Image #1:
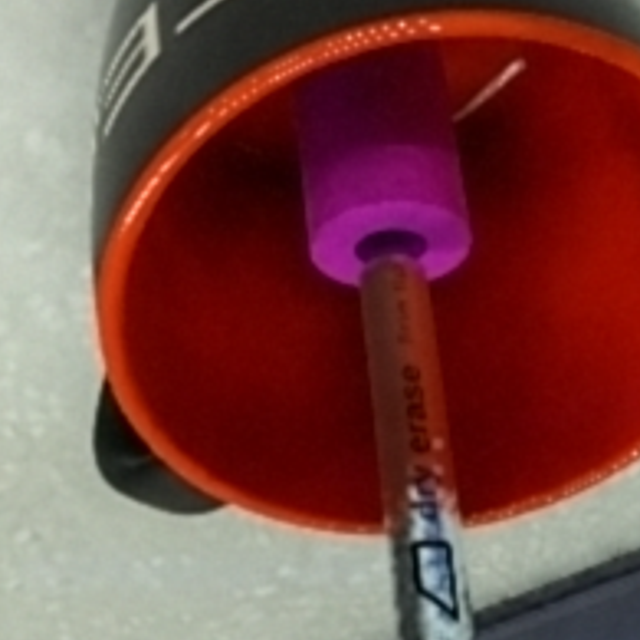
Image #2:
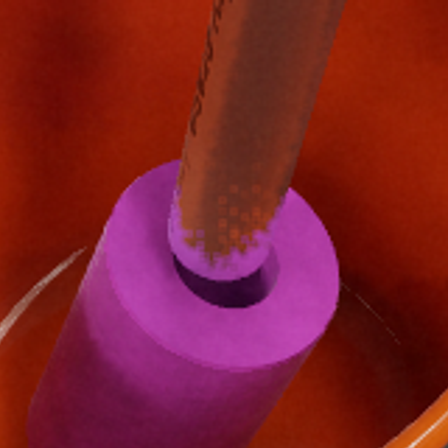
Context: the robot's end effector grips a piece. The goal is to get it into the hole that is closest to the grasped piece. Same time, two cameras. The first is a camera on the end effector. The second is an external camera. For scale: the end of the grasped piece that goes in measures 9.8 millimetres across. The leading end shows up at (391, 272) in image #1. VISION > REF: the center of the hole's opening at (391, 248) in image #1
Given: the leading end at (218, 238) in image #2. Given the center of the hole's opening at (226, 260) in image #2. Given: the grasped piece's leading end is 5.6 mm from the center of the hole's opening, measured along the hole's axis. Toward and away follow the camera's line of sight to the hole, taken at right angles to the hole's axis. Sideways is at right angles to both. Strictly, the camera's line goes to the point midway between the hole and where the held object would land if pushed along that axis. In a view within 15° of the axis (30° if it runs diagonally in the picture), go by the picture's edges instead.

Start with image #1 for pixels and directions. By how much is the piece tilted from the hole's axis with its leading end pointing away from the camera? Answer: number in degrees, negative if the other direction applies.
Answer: 8
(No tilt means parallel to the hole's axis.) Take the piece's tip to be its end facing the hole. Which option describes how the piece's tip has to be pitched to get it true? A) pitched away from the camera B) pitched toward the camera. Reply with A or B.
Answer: B
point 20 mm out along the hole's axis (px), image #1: (405, 368)
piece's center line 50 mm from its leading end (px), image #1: (429, 580)
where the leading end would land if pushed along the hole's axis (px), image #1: (387, 240)
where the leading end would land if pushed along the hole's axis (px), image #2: (203, 266)
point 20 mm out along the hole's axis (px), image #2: (285, 150)
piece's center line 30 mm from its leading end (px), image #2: (263, 61)
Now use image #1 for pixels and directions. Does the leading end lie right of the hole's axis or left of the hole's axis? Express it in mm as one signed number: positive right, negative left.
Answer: -0.3
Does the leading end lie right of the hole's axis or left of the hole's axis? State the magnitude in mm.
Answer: left, 0.3 mm
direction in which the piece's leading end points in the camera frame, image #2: [-0.25, 0.33, 0.91]
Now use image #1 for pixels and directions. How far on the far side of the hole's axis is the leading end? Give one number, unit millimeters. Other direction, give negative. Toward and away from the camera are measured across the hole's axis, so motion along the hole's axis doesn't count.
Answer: -2.5
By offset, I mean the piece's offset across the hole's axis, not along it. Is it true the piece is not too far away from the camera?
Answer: Yes
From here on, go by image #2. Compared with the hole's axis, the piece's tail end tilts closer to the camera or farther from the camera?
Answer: closer
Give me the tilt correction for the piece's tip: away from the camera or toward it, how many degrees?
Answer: Toward the camera, 5°
